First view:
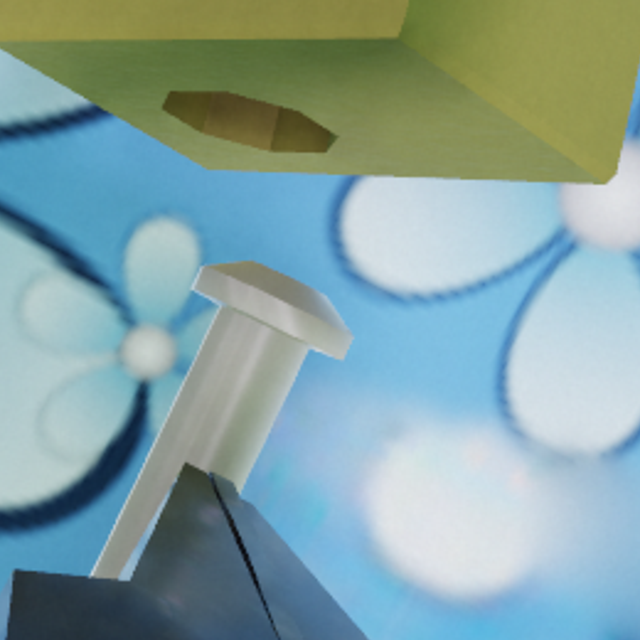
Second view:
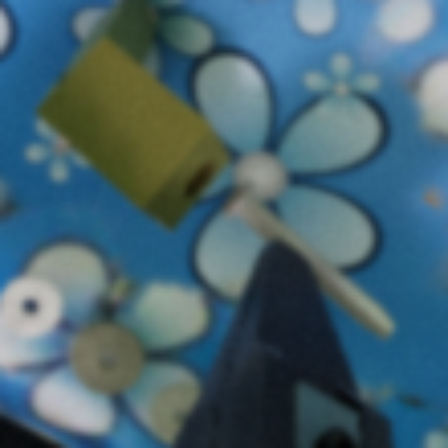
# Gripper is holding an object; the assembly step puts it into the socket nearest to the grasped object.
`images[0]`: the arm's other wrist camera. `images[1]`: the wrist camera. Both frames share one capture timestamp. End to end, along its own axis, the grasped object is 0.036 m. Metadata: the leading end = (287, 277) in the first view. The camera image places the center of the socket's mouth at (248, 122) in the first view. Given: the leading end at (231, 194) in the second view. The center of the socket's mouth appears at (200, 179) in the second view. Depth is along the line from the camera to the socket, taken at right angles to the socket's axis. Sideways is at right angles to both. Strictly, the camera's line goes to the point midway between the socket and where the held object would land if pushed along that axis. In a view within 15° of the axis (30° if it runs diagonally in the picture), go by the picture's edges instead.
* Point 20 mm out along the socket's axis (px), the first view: (150, 520)
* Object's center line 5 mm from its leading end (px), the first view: (242, 372)
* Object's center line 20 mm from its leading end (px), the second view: (318, 269)
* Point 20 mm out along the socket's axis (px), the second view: (282, 250)
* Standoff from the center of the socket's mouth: 7 mm
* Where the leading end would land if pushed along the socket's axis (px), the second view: (202, 168)
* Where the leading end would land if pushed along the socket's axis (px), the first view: (322, 134)
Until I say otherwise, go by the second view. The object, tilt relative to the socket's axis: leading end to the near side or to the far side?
Near side
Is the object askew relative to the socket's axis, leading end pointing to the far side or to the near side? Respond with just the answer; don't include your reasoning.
Near side
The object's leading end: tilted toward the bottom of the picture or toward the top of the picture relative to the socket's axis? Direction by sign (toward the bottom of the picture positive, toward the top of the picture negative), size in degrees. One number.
-0.2
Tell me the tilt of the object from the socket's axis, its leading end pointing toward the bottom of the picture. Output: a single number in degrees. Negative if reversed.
-0.2
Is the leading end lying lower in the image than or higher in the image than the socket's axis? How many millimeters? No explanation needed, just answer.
2 mm higher
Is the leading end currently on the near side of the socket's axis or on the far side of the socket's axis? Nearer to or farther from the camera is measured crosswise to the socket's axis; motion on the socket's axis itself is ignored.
Near side
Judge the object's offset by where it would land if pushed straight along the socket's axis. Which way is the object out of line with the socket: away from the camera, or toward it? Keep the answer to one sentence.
It is out of line toward the camera.
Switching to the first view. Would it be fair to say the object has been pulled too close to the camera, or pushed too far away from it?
pulled
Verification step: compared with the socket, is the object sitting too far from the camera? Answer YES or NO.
NO
